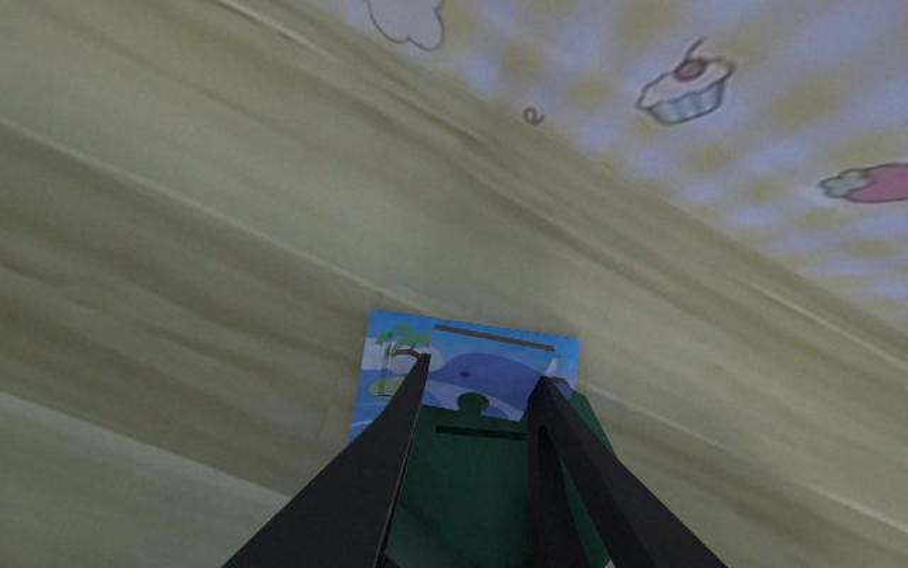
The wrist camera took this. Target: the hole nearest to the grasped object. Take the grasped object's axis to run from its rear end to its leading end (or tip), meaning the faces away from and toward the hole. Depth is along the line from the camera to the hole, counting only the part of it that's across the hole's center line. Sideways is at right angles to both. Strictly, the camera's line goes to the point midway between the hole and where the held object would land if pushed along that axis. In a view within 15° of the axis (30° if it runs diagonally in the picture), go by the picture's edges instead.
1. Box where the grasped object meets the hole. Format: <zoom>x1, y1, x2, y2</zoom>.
<zoom>230, 58, 740, 568</zoom>
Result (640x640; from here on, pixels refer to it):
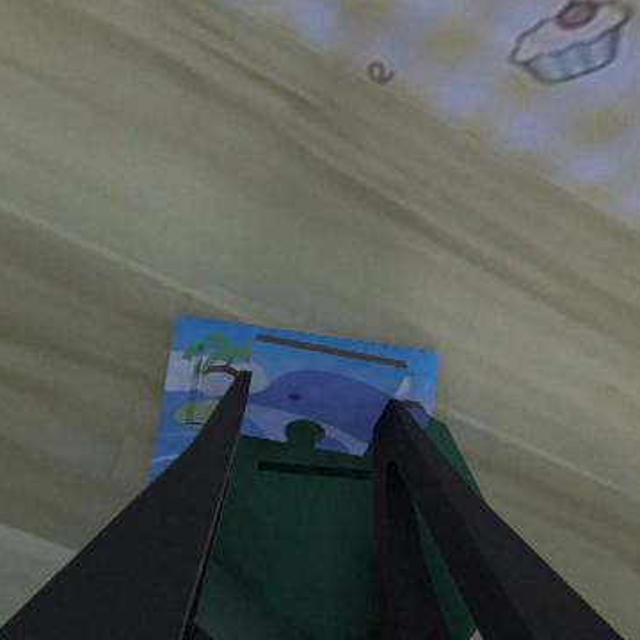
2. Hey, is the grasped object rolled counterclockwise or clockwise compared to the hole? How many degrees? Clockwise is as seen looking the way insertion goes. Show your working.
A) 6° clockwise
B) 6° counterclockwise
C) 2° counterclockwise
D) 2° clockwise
Across its leading end, its midline runs from (237, 429) to (362, 452)
Matched to the hole, that would run from (236, 435) to (360, 445)
So it's rolled about 6° clockwise
Answer: A
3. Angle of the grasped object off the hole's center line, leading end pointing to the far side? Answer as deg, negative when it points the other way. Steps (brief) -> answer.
Leading end at (300, 440)
30 mm back along its center line: (323, 376)
If it were straight, that would be at (325, 371)
The difference has a component of 5.5 px to the near side
At about 2.45 px/mm, that's 5.5 / 2.45 = 2.2 mm
Its rear end leans asin(2.2 / 30) = 4° that way, so its leading end points to the far side
Answer: 4
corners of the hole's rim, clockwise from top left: (258, 460), (445, 477), (449, 487), (258, 470)
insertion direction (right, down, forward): [-0.21, 0.85, 0.49]
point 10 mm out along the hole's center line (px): (366, 455)
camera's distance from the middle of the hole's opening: 14.0 cm
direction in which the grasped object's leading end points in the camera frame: [-0.18, 0.81, 0.55]
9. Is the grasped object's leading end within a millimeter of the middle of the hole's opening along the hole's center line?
no
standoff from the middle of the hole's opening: 11.0 mm
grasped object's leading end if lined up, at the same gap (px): (367, 453)
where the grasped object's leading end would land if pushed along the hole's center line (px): (292, 462)
